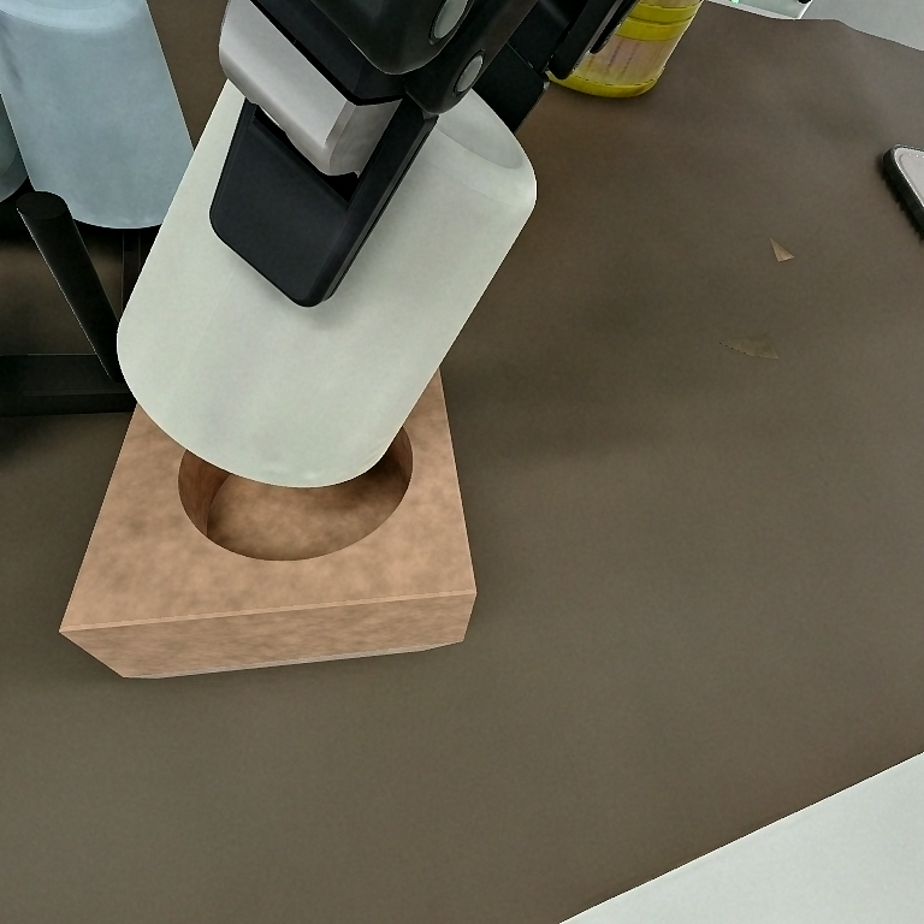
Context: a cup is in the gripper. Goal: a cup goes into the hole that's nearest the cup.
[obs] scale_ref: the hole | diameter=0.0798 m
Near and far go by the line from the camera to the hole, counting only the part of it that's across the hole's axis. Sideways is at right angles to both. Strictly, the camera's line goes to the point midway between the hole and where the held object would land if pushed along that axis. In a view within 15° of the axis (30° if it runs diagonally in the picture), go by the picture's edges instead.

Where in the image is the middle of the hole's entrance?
[300, 459]
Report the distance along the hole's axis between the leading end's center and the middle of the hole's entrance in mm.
44.2 mm
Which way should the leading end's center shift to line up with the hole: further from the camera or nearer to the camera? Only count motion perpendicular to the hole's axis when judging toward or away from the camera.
Further
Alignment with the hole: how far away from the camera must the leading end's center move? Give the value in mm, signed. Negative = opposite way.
+3.6
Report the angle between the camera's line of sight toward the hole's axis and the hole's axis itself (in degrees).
40
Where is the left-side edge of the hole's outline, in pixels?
[178, 486]
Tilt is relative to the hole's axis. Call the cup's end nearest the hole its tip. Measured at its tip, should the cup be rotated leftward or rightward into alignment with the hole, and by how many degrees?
Rightward, 28°
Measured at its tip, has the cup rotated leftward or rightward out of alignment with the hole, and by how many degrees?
Leftward, 28°
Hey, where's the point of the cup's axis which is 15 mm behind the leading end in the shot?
[295, 336]
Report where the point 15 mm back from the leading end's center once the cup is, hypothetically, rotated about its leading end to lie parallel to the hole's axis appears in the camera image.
[265, 330]
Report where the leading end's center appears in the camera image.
[275, 373]
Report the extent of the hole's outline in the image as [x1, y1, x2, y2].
[179, 382, 412, 560]
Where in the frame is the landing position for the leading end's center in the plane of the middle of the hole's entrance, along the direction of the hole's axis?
[299, 468]
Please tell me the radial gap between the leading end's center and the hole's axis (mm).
3.8
